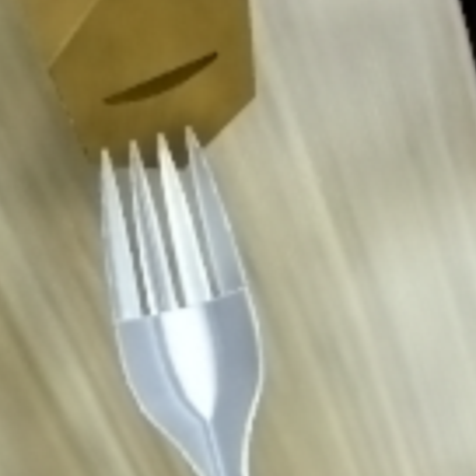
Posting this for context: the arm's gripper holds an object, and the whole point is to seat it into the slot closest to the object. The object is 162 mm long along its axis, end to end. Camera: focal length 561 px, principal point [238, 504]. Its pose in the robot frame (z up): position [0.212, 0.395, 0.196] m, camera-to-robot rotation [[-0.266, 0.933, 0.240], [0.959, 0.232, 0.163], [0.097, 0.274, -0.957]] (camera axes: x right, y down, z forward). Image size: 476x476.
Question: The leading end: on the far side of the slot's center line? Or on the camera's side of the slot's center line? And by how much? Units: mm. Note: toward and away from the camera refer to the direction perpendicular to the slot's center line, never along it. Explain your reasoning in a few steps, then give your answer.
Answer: Leading end at [145, 136], slot at [162, 83]
Gap along the axis ≈ 4.5 mm
Pushed straight in, it lands at [138, 119]
Its miss has a component of 18.7 px away from the camera
Scale that way ≈ 4.68 px/mm
Offset = 18.7 / 4.68 = 4.0 mm
Final answer: 4.0 mm to the far side
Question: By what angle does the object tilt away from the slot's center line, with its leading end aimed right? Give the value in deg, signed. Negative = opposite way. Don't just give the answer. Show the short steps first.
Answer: Leading end at [145, 136]
50 mm back along its center line: [199, 379]
If it were straight, that would be at [239, 352]
The difference has a component of 49.5 px left
At about 5.46 px/mm, that's 49.5 / 5.46 = 9.1 mm
Its back end leans asin(9.1 / 50) = 10° that way, so its leading end points right
Final answer: +10
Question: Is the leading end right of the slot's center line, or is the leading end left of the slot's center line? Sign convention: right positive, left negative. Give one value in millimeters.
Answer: -7.0
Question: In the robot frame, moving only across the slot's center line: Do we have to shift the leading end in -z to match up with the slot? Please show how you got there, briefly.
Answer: Move right ≈ 7.0 mm, along [-0.65, 0.75, 0.12]
Move away from the camera ≈ -4.0 mm, along [0.30, 0.40, -0.87]
z: 7.0 × 0.12 + -4.0 × -0.87 = 4.3 mm
Final answer: no
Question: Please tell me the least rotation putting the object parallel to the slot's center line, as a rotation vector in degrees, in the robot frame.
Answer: [0, -8, 8]
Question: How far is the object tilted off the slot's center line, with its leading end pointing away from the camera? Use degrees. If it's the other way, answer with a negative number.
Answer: -6
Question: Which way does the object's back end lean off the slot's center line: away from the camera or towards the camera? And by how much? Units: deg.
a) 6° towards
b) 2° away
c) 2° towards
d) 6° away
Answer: d
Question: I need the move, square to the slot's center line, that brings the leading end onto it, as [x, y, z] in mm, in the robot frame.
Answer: [-5.7, 3.6, 4.3]
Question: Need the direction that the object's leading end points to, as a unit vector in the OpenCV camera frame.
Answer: [-0.22, -0.97, 0.09]
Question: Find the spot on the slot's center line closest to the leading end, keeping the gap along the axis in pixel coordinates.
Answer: [170, 101]
